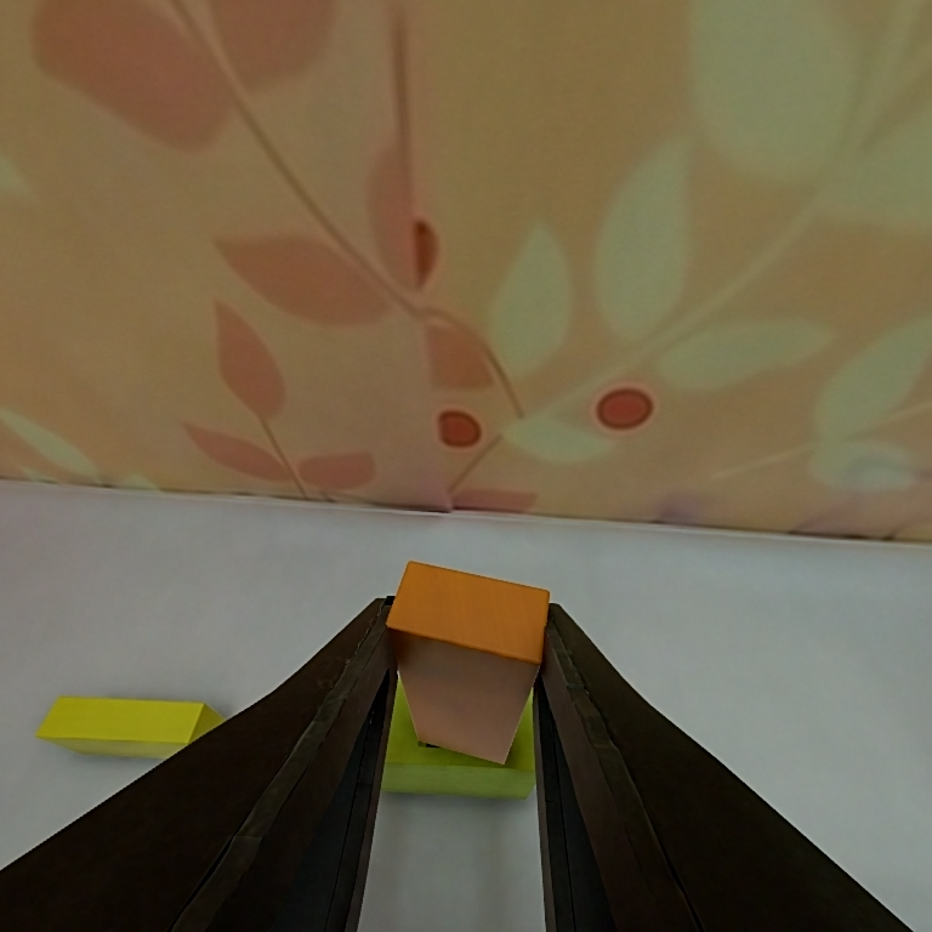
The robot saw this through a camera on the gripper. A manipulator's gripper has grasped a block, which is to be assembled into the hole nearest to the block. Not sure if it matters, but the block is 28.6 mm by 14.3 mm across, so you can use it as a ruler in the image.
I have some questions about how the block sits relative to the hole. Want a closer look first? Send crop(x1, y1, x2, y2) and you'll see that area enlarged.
crop(350, 530, 650, 830)
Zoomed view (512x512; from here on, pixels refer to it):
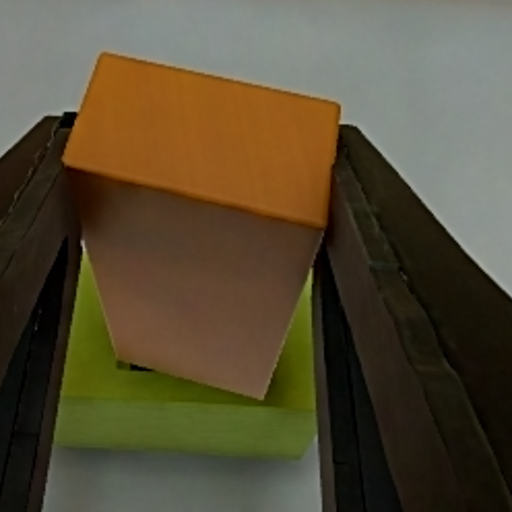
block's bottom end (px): [197, 338]
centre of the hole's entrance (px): [197, 326]
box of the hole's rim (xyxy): [115, 277, 276, 378]
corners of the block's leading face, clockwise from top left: [136, 281], [276, 317], [263, 401], [115, 360]
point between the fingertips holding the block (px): [199, 160]
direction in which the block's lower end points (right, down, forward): [-0.01, 0.68, 0.73]
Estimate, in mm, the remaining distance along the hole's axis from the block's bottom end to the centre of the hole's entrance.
Unclear when looking along the axis: about 0 to 9 mm. A side view would help.
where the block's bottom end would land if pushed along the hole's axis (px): [197, 341]
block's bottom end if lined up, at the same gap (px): [198, 322]
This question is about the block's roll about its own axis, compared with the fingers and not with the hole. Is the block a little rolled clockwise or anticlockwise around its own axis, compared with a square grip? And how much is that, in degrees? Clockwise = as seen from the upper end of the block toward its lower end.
clockwise, 10°
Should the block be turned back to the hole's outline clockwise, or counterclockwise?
counterclockwise
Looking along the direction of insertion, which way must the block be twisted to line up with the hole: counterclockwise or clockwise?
counterclockwise
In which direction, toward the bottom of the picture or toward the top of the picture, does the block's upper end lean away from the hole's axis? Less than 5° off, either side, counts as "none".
none
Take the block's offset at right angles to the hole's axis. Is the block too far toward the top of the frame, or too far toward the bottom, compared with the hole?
Too far toward the bottom
